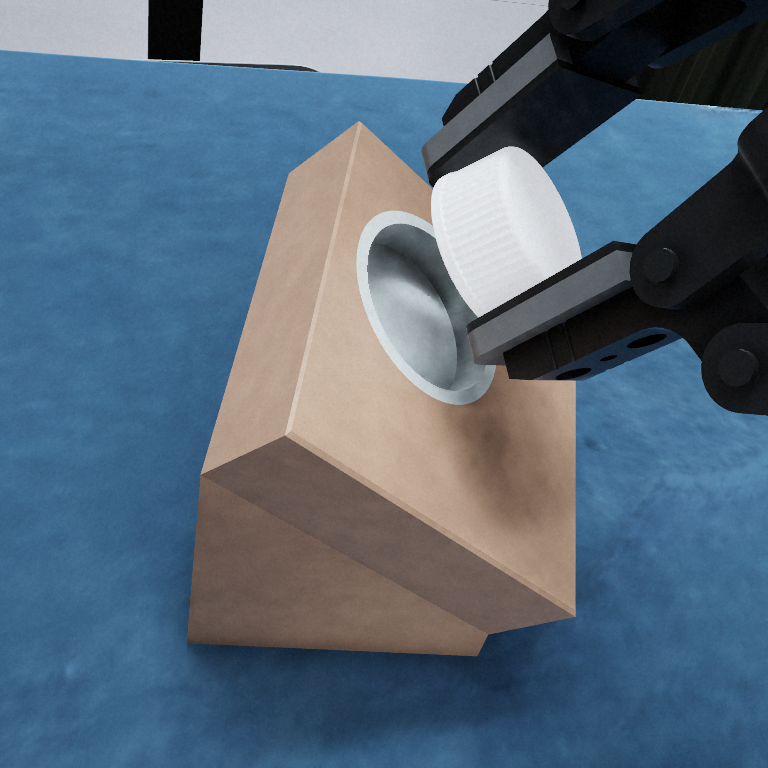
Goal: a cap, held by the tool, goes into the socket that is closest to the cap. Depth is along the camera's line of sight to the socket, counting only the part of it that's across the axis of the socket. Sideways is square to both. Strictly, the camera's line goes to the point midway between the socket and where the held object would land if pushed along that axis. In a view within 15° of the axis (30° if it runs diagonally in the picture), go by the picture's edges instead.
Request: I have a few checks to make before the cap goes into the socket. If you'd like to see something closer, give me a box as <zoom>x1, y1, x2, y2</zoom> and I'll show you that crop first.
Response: <zoom>250, 140, 570, 460</zoom>
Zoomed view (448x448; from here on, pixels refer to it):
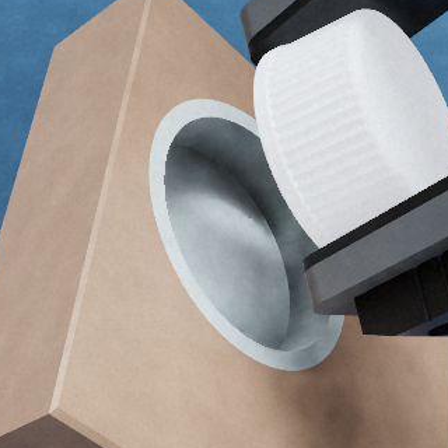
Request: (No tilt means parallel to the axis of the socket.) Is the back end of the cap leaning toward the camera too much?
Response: No
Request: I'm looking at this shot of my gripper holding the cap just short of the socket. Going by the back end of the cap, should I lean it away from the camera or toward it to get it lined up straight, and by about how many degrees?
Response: Toward the camera, 6°
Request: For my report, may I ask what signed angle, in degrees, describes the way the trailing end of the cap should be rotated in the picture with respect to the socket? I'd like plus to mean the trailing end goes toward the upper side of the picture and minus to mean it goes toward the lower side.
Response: +4°
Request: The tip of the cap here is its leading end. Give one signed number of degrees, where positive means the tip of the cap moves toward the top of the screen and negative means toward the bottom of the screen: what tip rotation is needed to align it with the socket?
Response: -4
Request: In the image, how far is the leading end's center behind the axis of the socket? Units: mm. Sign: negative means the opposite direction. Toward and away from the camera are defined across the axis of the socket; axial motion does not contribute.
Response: -1
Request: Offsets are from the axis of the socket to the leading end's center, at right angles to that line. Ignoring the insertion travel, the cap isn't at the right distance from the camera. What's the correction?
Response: Move it farther from the camera.
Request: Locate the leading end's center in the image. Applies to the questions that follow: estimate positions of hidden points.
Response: [318, 158]
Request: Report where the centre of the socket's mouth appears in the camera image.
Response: [254, 232]
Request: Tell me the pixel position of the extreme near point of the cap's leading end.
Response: [274, 181]
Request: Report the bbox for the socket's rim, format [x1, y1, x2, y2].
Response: [164, 116, 333, 351]
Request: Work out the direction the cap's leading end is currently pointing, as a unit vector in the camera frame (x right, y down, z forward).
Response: [-0.79, 0.31, 0.52]
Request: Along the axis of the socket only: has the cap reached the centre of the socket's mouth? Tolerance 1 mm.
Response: No
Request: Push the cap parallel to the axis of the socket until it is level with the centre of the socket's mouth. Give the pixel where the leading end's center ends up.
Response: [233, 205]
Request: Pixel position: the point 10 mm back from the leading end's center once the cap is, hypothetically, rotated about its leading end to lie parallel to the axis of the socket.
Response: [377, 126]
